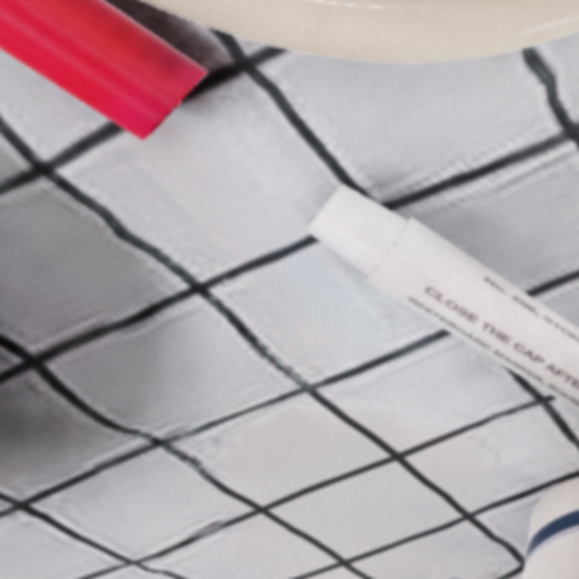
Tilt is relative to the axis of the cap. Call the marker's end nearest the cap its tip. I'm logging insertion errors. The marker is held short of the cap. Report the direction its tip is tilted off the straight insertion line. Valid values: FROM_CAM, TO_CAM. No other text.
FROM_CAM
